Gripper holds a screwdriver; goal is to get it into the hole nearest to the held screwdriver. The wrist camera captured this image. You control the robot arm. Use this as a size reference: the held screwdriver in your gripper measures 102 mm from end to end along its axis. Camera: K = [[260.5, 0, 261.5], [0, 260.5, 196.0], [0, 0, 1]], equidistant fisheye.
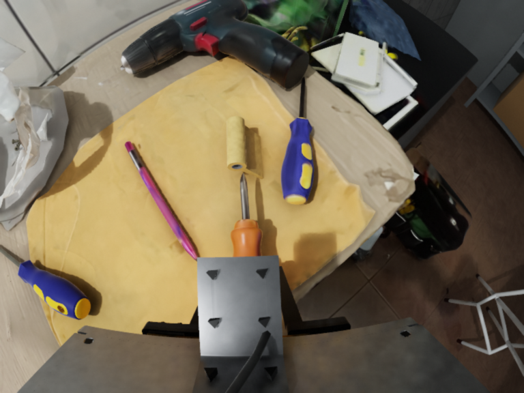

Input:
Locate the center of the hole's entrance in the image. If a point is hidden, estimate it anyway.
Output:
(237, 166)
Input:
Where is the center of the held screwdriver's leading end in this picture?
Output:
(243, 173)
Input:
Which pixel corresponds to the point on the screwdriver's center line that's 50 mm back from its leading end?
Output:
(245, 235)
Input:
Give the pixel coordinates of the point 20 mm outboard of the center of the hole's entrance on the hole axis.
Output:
(237, 190)
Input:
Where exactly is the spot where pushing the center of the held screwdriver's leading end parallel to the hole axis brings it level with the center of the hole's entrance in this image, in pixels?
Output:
(242, 166)
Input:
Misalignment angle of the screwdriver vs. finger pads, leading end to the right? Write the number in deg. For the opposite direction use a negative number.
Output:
-1.1
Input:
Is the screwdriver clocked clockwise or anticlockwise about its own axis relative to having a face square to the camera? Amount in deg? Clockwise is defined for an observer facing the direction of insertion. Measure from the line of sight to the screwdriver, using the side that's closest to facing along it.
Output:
Unclear from this view: somewhere between 5.0° clockwise and 56.0° anticlockwise. A closer look or another angle would help.
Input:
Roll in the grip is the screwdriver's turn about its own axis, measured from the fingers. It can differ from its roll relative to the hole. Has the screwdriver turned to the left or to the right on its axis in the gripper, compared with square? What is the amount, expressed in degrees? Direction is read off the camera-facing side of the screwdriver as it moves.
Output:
Hard to tell from this view: somewhere between 53.0° left and 9.0° right. A closer look or another angle would help.
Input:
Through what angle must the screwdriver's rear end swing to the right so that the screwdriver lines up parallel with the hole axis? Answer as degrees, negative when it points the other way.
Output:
0.5
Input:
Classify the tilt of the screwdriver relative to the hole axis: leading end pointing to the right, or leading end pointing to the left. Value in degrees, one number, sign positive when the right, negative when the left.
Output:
0.5
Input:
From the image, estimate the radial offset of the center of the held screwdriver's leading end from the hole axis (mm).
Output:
4.7 mm
